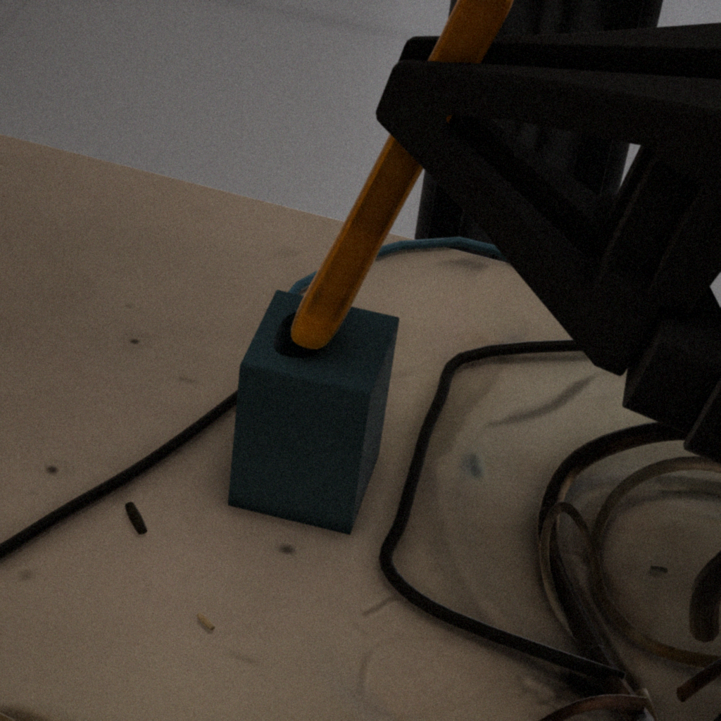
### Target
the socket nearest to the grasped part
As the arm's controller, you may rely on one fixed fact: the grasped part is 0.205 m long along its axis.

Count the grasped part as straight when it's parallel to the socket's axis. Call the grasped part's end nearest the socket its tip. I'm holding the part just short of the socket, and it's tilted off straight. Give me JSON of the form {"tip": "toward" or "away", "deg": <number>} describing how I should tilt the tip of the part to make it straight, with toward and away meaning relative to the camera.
{"tip": "away", "deg": 2}
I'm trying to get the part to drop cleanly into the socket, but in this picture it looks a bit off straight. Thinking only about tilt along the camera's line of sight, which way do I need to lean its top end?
Toward the camera
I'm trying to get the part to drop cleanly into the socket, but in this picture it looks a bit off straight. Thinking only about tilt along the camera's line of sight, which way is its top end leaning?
Away from the camera
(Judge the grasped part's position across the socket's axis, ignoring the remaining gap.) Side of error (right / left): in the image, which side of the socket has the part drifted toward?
Right
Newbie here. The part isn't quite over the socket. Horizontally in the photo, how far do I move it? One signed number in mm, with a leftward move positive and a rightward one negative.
+1.3 mm
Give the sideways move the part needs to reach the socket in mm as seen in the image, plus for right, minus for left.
-1.3 mm
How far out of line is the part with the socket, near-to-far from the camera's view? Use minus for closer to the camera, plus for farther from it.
-2.9 mm
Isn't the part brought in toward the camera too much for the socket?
Yes
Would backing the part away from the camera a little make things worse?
No
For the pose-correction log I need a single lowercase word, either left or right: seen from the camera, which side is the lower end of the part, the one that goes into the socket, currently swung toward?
left
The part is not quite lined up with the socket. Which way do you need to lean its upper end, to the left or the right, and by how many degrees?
To the left, 18°
